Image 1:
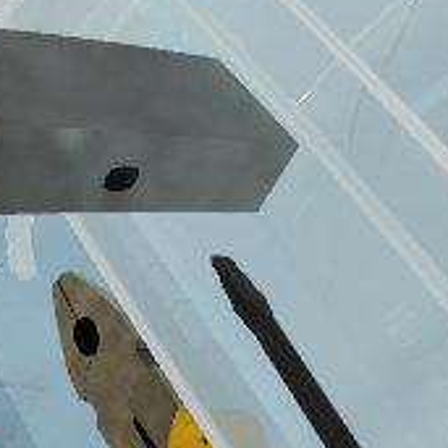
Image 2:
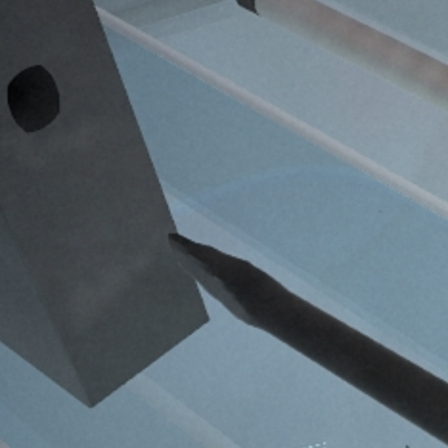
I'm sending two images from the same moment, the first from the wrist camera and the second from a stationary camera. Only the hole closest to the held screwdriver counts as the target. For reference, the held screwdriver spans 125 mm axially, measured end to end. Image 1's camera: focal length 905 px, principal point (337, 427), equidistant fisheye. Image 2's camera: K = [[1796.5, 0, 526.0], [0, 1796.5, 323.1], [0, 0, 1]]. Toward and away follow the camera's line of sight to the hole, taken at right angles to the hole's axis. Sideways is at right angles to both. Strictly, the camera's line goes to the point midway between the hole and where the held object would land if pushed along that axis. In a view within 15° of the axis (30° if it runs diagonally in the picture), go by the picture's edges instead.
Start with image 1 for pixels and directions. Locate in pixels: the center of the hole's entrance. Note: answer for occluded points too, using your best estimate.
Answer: (121, 178)
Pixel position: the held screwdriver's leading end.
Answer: (219, 256)
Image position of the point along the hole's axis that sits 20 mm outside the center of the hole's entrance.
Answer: (179, 256)
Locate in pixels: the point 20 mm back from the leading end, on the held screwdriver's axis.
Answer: (277, 345)
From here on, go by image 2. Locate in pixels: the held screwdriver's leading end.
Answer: (175, 249)
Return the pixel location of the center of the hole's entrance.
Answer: (33, 99)
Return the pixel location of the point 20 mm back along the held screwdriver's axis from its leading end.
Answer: (301, 325)
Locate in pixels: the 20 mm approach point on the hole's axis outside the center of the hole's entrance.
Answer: (155, 171)
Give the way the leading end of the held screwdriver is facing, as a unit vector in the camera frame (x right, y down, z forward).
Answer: [-0.68, -0.36, 0.64]
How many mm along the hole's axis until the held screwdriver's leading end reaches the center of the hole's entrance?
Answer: 19.7 mm
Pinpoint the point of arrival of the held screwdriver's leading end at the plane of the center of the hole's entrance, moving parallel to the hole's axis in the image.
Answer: (58, 175)
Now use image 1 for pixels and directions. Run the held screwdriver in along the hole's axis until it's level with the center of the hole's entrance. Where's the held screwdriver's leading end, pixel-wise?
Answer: (161, 183)
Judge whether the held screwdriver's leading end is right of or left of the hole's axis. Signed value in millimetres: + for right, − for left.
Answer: 5.1
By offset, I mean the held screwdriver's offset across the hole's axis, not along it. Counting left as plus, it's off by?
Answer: -5.1 mm
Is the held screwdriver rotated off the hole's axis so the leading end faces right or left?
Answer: Right
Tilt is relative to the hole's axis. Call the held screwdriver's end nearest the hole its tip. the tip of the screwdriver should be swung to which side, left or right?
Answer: left
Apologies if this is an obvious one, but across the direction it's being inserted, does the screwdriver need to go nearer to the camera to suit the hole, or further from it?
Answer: nearer
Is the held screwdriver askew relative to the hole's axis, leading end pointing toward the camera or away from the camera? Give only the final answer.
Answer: Away
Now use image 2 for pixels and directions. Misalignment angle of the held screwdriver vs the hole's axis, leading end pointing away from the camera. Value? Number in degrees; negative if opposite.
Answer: 5
